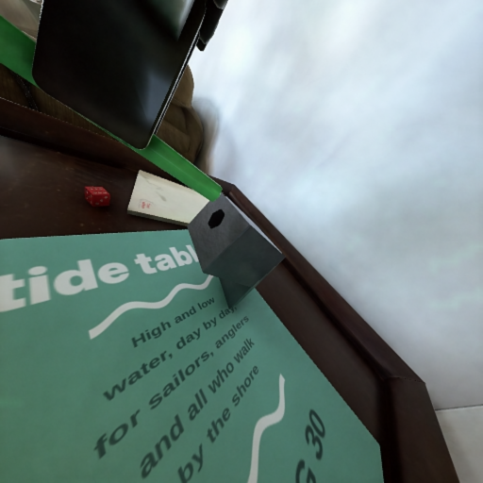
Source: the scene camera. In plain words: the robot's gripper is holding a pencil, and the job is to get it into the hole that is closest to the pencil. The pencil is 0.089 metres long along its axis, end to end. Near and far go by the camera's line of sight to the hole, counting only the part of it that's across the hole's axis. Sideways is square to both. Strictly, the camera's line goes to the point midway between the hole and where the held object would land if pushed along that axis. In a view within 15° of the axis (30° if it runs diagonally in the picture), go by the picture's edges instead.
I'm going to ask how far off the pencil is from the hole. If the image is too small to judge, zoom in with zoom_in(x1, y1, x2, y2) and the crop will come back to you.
zoom_in(100, 100, 260, 260)
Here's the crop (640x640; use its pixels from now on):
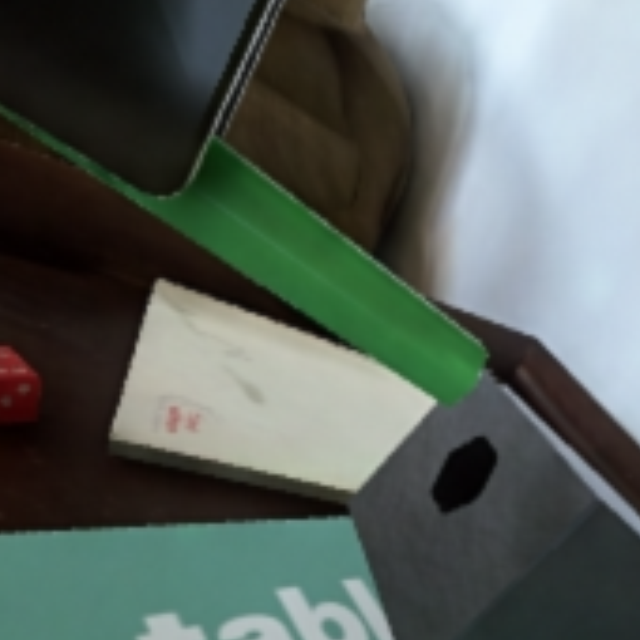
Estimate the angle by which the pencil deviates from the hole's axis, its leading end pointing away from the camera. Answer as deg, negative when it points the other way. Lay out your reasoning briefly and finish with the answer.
If it were straight, the pencil would be seen about 61° from end-on
It's seen about 68° from end-on
Its tail end leans 68 - 61 = 7° further from the camera, so its leading end points nearer to the camera
So: -7
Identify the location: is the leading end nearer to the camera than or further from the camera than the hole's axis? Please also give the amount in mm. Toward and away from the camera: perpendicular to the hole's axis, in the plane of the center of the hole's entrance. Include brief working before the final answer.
Leading end at (465, 375), hole at (463, 474)
Gap along the axis ≈ 11.4 mm
Pushed straight in, it lands at (523, 429)
Its miss has a component of 19.9 px nearer to the camera
Scale that way ≈ 4.3 px/mm
Offset = 19.9 / 4.3 = 4.6 mm
So: Nearer, 4.6 mm
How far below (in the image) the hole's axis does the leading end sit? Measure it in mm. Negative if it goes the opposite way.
-9.9
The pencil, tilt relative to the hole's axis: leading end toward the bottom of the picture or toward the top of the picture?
Up
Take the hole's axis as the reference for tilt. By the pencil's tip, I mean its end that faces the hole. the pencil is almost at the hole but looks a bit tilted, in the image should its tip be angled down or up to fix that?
its tip should be angled down.
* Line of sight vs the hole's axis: 56°
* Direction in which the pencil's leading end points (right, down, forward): [0.68, 0.36, 0.63]
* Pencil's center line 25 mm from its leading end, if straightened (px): (266, 195)
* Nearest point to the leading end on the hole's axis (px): (400, 428)
